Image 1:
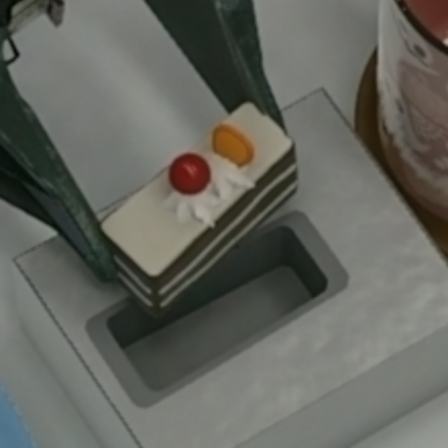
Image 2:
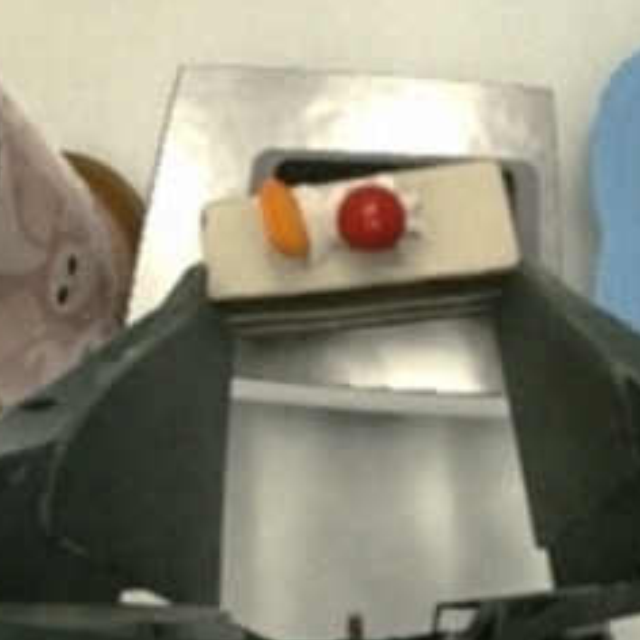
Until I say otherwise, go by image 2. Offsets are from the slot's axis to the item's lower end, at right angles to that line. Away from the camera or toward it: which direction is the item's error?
Toward the camera.
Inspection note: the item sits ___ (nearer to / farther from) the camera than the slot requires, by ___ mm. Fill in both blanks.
Nearer to, 22.5 mm
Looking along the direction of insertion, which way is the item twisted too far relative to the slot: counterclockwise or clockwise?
counterclockwise
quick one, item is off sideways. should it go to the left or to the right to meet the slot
to the right
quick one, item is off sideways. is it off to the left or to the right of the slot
to the left
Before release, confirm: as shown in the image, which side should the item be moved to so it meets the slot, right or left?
Right
